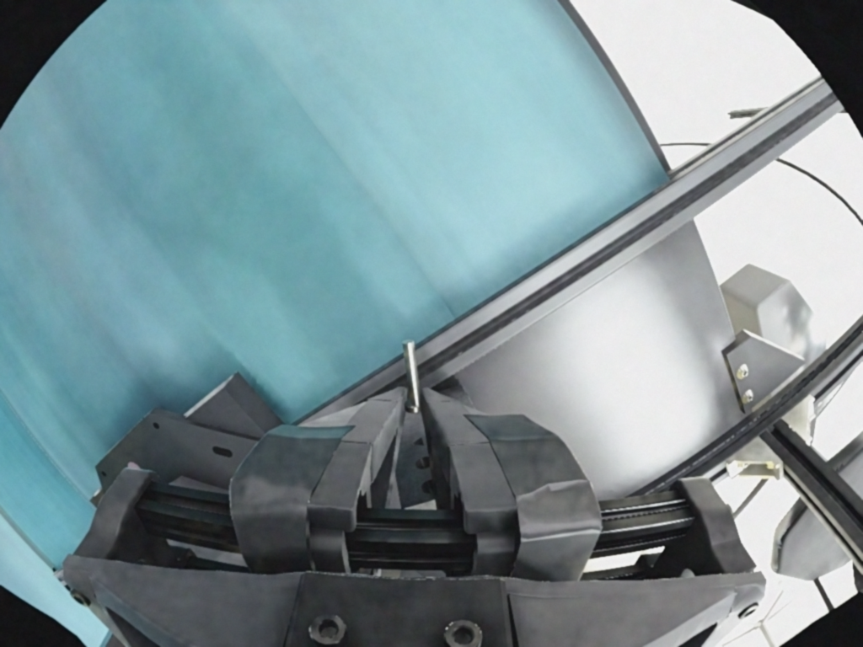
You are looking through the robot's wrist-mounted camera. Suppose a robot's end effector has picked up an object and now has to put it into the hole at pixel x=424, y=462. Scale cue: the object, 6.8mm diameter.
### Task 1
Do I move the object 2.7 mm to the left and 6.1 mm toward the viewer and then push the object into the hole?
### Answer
Not yet. Tilt the object's back end 8.2° to the left, pivoting on its leading end. Then make that move, and guide it straight in.

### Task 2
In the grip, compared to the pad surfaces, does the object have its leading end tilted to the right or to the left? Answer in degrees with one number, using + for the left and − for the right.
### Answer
-7.1

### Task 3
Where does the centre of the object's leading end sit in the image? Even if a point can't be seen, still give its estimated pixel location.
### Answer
[413, 409]

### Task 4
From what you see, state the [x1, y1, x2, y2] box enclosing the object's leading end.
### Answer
[405, 404, 422, 413]

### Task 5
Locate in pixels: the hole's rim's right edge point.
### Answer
[433, 459]

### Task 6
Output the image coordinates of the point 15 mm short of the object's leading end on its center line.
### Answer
[408, 374]

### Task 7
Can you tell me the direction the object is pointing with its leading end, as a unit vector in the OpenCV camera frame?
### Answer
[0.10, 0.94, 0.33]

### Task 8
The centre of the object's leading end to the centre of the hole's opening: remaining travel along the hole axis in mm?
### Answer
21.6 mm

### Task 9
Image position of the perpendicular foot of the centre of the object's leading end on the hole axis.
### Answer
[409, 419]

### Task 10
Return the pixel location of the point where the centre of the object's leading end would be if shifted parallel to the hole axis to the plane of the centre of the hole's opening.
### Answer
[427, 452]
